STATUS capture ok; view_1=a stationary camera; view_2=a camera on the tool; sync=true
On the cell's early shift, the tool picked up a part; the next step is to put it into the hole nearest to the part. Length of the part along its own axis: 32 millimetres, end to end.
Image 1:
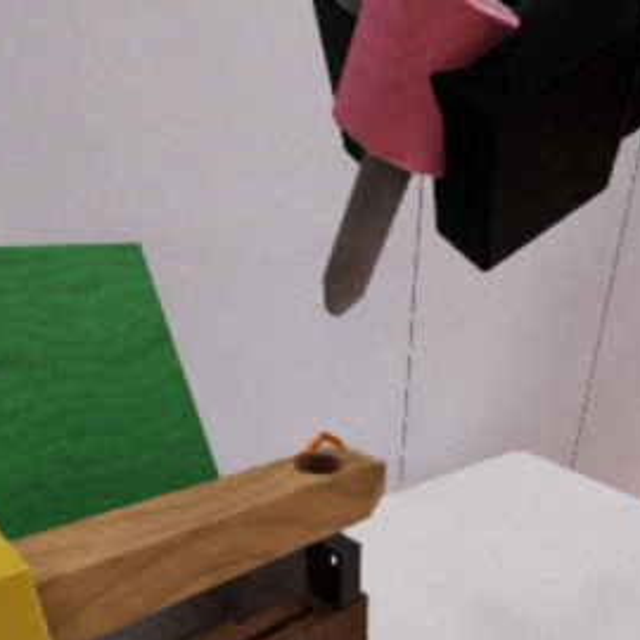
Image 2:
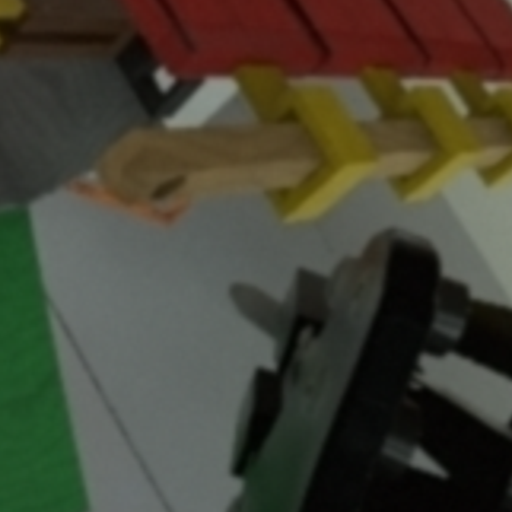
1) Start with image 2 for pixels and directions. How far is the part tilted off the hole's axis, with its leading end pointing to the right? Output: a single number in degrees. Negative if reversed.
-19

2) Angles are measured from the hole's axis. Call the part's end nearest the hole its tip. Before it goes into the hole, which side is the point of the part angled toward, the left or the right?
It's angled toward the left.

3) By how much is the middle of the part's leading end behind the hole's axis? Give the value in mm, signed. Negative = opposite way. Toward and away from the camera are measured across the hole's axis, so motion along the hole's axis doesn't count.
-2.0

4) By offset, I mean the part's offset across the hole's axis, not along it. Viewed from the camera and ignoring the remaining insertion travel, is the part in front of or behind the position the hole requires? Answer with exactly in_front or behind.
in_front

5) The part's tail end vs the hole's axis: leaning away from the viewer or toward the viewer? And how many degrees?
toward, 18°
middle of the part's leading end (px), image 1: (333, 312)
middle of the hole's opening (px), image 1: (318, 464)
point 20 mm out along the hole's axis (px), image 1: (316, 312)
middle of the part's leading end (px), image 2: (231, 287)
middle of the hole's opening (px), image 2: (168, 187)
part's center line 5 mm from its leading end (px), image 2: (254, 304)
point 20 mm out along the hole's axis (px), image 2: (231, 291)
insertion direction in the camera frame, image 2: [-0.52, -0.84, 0.16]
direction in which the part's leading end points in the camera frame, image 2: [-0.72, -0.54, 0.43]
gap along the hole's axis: 20.0 mm
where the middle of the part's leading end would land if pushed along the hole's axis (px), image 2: (168, 182)
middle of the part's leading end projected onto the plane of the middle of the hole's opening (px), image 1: (333, 465)

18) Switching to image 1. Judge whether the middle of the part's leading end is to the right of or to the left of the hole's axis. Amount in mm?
right, 2.0 mm

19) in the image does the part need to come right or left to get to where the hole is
left

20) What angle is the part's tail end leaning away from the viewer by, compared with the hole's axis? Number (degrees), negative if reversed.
-19
